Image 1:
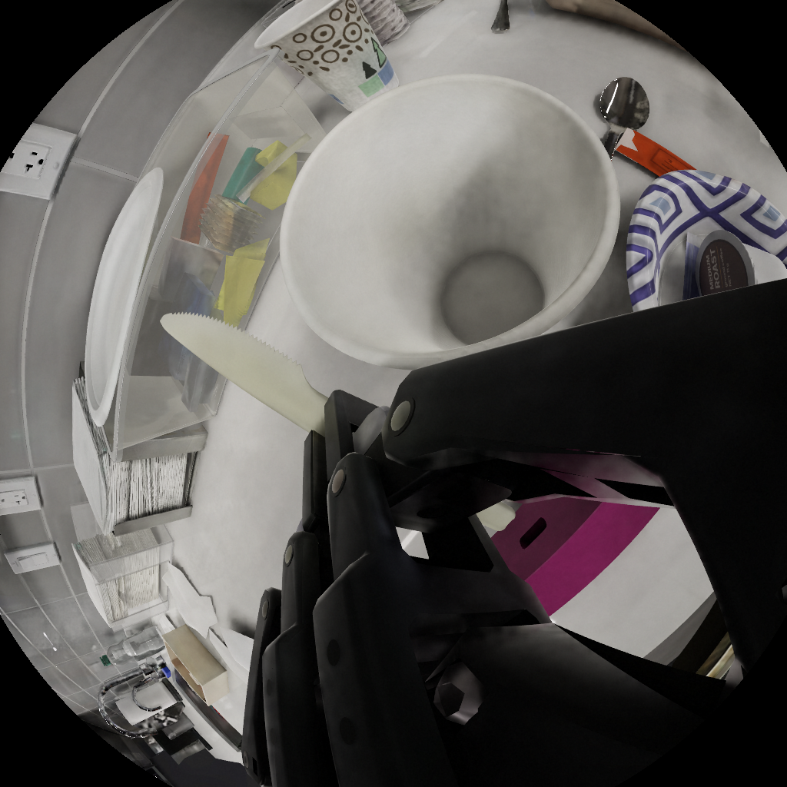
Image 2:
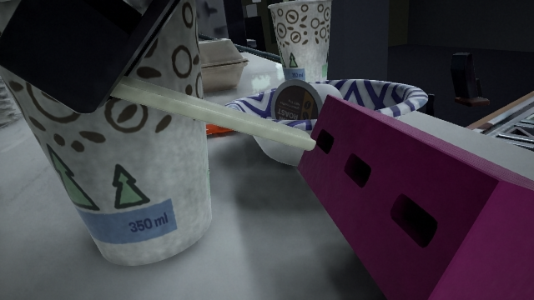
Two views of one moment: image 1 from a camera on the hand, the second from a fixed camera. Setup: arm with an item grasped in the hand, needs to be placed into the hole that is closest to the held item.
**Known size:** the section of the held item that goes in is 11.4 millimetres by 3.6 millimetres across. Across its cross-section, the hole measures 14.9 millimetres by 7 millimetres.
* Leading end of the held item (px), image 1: (508, 521)
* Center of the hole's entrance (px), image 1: (532, 533)
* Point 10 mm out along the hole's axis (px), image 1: (516, 525)
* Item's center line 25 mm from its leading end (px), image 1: (455, 494)
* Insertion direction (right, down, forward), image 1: [0.85, 0.52, 0.10]
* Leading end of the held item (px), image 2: (311, 141)
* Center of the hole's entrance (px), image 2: (356, 169)
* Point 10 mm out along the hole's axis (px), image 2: (329, 161)
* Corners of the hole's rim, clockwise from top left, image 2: (351, 151), (373, 168), (362, 190), (342, 170)
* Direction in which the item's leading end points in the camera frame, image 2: [0.93, 0.26, 0.28]
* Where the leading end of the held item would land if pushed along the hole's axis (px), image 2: (359, 156)
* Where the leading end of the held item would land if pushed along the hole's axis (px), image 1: (538, 536)
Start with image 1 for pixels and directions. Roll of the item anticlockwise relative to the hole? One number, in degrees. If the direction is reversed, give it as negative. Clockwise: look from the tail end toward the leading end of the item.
-1
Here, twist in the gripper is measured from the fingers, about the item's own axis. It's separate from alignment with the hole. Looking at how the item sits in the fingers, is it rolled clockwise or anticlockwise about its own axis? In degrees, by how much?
0°
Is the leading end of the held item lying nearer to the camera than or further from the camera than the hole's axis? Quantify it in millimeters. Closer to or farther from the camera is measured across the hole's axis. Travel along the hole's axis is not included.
Nearer, 4.1 mm
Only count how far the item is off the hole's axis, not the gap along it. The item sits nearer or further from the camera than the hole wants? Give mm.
Nearer, 4.1 mm.
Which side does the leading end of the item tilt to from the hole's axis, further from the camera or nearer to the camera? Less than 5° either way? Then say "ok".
ok
